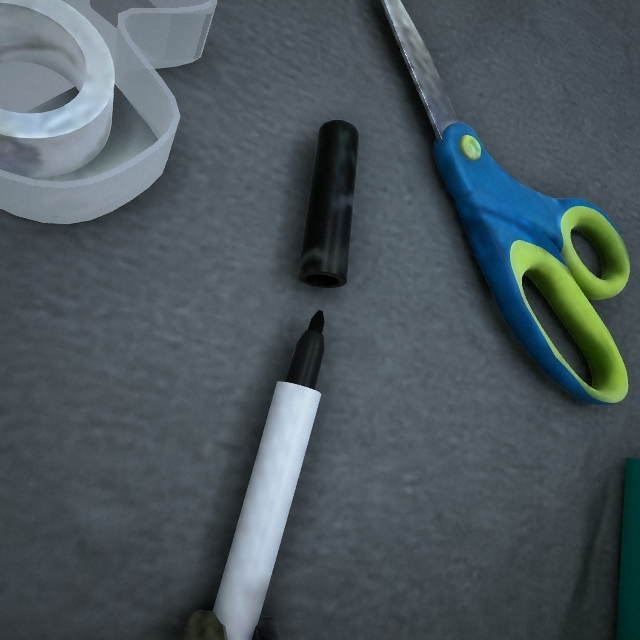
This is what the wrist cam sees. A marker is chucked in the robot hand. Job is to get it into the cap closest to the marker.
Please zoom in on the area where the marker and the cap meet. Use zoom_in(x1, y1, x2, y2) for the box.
zoom_in(210, 240, 400, 430)
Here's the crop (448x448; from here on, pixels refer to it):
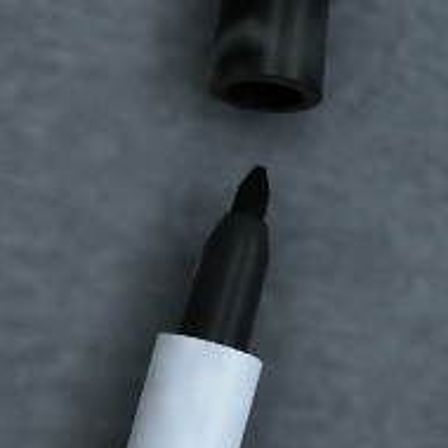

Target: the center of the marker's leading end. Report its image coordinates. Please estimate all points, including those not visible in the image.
(260, 167)

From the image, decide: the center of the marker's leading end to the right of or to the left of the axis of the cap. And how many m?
0.000 m

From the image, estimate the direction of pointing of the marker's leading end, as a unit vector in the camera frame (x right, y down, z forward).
[0.25, -0.92, 0.28]

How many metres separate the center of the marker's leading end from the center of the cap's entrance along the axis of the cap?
0.010 m

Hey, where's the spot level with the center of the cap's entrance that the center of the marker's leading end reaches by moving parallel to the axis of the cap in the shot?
(268, 91)

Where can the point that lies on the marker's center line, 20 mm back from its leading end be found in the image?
(217, 325)

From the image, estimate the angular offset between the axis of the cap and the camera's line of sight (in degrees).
72

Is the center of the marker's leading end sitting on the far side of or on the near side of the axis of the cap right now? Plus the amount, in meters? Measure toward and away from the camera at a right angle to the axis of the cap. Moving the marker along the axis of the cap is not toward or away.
0.002 m to the near side

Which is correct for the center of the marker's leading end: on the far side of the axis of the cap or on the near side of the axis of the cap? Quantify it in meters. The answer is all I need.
0.002 m to the near side

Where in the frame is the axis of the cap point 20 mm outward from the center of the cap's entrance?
(247, 252)

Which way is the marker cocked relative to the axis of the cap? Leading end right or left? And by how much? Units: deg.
9° right

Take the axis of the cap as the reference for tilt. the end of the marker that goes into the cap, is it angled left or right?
right

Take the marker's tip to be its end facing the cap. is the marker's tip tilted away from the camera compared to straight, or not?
yes

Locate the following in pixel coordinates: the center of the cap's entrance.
(264, 95)
